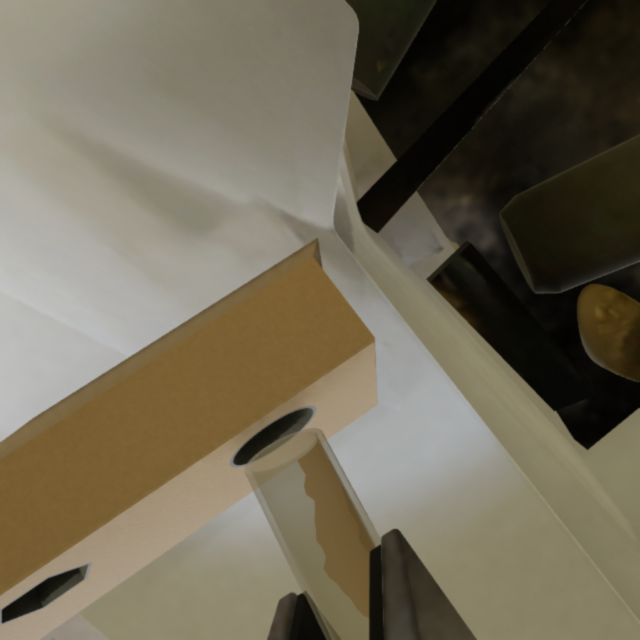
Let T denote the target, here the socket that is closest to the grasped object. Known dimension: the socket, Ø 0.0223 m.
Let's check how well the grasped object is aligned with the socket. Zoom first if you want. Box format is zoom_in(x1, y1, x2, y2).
zoom_in(180, 250, 570, 640)
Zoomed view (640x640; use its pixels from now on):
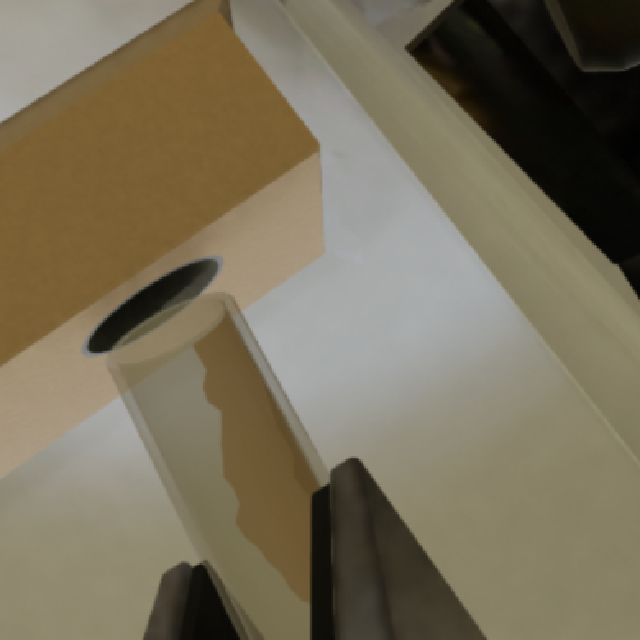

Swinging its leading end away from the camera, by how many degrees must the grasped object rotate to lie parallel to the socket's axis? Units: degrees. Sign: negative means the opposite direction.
-4

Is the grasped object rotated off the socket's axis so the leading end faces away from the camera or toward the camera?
Away

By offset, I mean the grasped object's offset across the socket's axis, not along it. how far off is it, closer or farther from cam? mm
closer, 9.6 mm

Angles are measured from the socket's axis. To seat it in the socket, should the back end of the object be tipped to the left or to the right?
right

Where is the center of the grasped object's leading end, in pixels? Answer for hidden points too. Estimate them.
(170, 330)

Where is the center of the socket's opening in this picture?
(154, 306)

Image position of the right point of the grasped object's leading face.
(232, 296)

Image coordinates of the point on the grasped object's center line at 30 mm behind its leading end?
(276, 539)

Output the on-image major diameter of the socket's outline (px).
156 px

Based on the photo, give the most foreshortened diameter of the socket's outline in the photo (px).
39 px

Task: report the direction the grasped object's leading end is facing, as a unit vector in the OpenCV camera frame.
[-0.46, -0.78, 0.42]

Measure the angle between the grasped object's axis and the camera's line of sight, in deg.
73 deg

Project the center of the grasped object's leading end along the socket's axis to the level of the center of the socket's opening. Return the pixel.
(144, 292)
